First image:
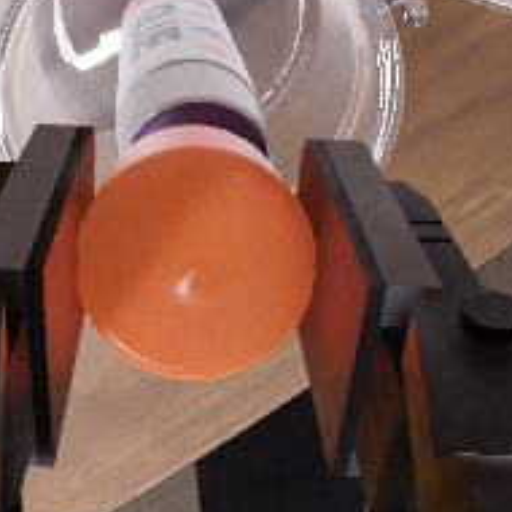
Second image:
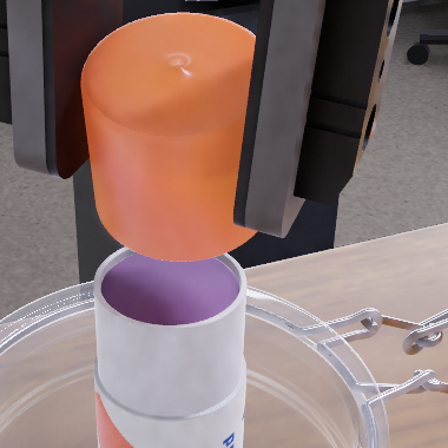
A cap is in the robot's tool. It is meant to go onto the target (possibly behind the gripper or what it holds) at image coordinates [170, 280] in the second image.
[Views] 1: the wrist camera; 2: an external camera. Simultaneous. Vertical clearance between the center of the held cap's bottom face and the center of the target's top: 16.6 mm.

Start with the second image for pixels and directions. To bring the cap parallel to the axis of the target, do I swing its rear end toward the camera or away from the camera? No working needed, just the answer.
Away

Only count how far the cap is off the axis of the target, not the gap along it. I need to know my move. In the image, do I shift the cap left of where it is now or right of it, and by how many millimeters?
Left of it, 2.1 mm

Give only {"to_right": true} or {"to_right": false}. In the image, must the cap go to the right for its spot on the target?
{"to_right": false}

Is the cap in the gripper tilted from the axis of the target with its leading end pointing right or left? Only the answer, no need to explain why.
Right
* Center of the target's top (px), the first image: [198, 172]
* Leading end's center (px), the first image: [192, 223]
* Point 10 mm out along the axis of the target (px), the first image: [203, 199]
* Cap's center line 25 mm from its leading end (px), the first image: [196, 270]
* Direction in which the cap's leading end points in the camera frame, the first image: [-0.06, -0.17, 0.98]
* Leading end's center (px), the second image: [183, 193]
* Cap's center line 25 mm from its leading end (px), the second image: [178, 67]
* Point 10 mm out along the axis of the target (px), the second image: [170, 229]
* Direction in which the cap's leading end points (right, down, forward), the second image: [0.05, 0.66, 0.75]
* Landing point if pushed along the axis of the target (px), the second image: [183, 280]
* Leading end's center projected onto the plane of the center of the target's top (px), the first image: [185, 175]
